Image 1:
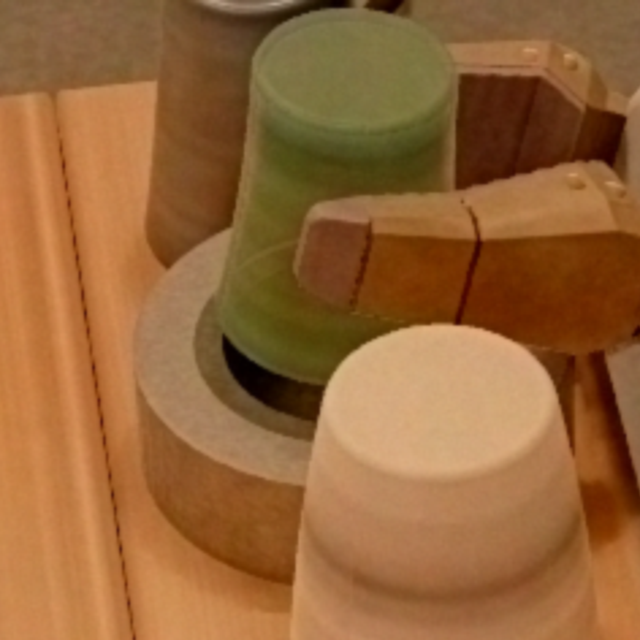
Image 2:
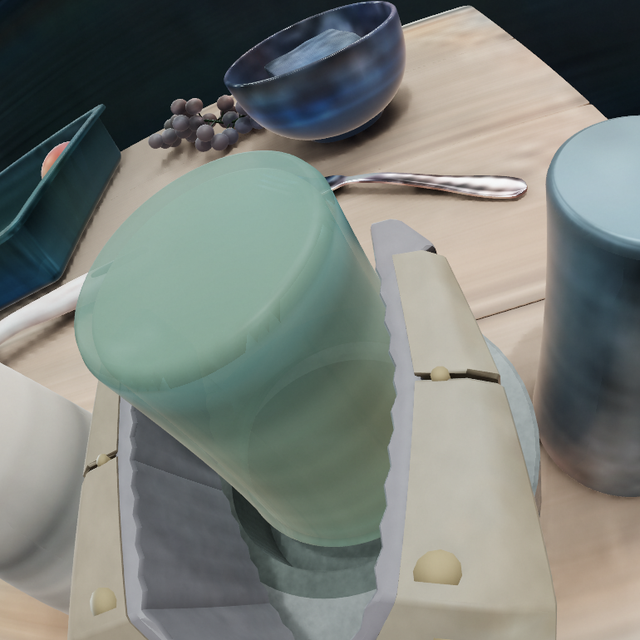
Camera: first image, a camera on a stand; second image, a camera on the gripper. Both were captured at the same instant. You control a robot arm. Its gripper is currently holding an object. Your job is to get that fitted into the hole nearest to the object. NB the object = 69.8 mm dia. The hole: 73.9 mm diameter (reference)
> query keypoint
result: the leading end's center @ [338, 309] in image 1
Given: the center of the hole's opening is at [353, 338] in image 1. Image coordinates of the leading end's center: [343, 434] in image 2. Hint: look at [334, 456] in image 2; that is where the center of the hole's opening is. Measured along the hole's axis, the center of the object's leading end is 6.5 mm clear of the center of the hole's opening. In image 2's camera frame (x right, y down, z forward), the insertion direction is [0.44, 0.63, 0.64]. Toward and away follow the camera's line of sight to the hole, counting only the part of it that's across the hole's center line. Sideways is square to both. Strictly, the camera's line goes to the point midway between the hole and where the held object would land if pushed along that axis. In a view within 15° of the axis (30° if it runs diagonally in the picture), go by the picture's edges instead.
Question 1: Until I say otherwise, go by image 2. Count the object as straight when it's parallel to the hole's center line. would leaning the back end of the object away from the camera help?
yes
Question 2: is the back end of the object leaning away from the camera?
no
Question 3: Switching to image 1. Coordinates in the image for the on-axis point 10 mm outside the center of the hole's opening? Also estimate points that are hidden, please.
[352, 310]
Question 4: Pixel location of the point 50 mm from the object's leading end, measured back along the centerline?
[348, 167]
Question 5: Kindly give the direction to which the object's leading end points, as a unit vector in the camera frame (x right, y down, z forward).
[-0.07, 0.75, 0.66]
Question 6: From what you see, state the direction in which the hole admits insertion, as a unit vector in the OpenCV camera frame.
[0.01, 0.73, 0.68]
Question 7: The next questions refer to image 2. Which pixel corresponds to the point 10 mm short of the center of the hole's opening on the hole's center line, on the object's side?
[322, 442]
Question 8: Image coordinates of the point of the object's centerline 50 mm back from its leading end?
[269, 348]
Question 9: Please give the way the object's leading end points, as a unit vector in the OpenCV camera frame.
[0.43, 0.57, 0.70]
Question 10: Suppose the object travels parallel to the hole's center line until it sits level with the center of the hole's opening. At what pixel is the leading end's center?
[350, 443]
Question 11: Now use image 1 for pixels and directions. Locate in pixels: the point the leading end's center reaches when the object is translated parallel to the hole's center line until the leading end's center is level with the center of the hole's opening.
[339, 326]
